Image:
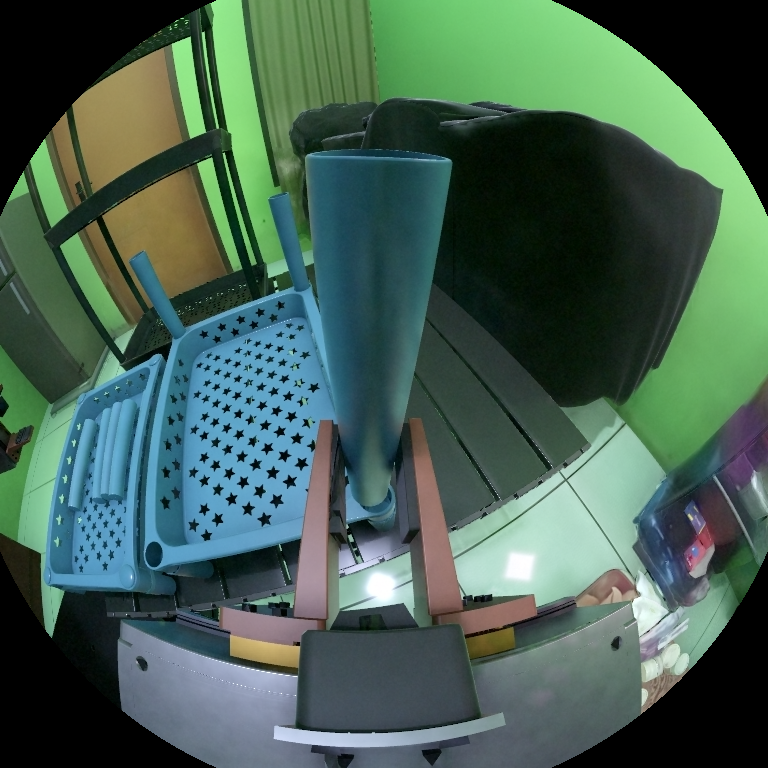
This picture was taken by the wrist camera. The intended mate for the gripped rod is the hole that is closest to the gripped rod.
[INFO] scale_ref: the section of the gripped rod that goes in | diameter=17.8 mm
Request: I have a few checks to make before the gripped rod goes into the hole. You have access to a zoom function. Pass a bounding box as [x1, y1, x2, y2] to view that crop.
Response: [290, 410, 450, 570]
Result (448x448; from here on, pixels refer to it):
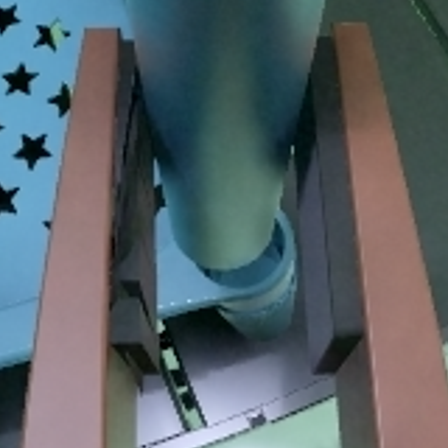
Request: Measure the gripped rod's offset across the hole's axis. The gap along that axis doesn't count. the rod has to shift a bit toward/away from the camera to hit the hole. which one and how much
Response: away, 6 mm
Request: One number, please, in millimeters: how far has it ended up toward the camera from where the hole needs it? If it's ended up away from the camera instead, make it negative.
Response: +6 mm
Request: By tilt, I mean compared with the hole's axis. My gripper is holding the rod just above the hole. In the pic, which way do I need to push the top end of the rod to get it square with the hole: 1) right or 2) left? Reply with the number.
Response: 2
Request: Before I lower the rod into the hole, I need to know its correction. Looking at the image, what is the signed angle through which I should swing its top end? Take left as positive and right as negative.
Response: 7°
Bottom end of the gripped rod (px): [222, 224]
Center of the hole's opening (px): [237, 242]
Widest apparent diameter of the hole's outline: 94 px
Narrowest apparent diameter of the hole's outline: 86 px
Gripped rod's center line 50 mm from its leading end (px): [223, 83]
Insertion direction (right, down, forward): [0.08, 0.64, 0.76]
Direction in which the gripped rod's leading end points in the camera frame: [-0.05, 0.65, 0.76]
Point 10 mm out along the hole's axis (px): [232, 227]
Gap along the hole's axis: 29 mm
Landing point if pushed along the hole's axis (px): [239, 269]
